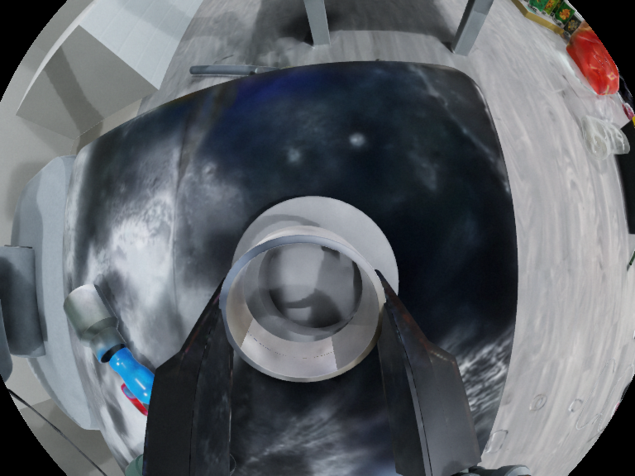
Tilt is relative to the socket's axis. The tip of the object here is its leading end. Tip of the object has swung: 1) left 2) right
1
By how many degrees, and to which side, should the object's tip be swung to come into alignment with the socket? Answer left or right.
11 degrees, right
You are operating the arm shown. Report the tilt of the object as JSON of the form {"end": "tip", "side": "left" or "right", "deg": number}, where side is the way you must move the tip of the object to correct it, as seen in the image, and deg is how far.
{"end": "tip", "side": "right", "deg": 11}
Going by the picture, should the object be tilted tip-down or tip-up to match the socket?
tip-down
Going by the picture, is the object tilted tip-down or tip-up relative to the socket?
tip-up
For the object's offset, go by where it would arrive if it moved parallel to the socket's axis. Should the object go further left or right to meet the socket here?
left
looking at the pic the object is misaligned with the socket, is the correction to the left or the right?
to the left
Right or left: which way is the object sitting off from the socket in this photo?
right
